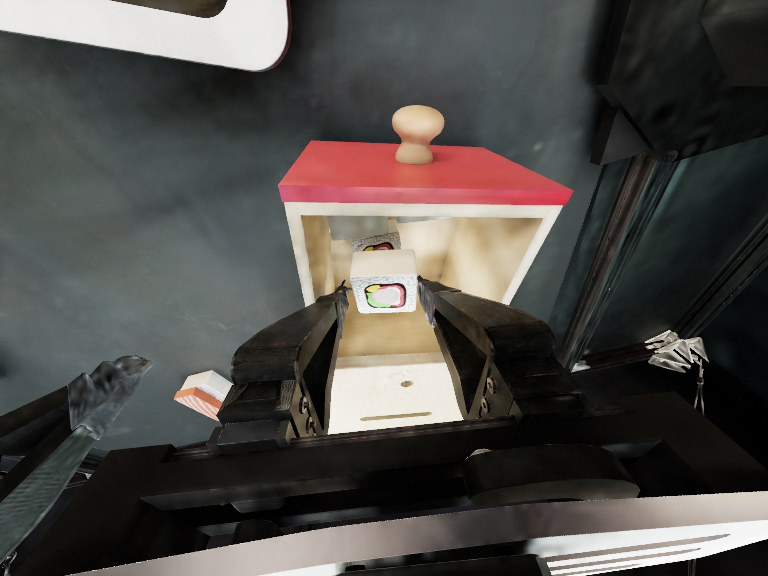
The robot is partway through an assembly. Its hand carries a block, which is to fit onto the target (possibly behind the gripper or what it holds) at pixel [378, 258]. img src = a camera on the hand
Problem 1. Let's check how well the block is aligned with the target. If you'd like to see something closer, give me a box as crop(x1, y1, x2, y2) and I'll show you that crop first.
crop(290, 180, 440, 330)
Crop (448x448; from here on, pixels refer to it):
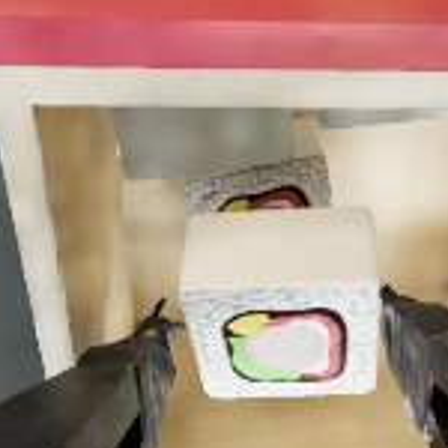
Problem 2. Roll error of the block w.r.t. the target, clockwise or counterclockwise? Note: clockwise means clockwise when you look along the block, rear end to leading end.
clockwise
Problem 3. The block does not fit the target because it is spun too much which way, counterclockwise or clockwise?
clockwise
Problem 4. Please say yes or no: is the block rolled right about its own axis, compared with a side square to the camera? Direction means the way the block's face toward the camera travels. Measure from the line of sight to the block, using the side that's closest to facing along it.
no
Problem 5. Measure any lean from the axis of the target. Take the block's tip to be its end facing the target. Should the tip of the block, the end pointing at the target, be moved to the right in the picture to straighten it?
No
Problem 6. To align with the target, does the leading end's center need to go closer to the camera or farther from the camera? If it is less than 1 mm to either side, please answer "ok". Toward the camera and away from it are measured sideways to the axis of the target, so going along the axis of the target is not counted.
farther
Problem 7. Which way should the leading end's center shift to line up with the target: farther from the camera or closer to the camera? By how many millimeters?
9.2 mm farther
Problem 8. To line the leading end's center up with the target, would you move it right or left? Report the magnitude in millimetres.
3.3 mm left
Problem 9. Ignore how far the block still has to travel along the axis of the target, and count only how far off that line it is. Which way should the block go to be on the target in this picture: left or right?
left
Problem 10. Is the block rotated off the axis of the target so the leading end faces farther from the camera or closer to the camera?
closer
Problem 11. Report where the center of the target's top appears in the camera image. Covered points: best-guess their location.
(265, 234)
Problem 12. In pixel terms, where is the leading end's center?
(284, 266)
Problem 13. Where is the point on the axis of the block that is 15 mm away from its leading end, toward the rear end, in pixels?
(285, 322)
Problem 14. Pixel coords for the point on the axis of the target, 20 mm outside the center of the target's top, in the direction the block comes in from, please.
(272, 281)
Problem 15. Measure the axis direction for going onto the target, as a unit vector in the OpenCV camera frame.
[-0.10, -0.65, 0.75]
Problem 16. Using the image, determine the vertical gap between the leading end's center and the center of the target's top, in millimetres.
27.3
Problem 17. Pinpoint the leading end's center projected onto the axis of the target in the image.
(275, 301)
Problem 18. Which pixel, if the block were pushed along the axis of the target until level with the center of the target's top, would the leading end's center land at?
(273, 201)
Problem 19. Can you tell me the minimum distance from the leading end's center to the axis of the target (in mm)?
9.8
